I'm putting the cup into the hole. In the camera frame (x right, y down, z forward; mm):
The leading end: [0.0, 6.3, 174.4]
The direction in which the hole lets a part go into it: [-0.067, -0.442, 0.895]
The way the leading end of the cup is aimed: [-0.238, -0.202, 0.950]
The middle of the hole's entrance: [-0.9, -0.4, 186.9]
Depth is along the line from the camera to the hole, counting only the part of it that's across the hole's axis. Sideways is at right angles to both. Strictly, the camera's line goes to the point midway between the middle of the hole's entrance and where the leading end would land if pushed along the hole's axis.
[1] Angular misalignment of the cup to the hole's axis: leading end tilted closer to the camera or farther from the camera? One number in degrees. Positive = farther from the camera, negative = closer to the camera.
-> 13
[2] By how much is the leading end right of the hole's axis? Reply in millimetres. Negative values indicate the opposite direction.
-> 0
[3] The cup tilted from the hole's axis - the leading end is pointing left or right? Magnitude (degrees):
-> left, 12°
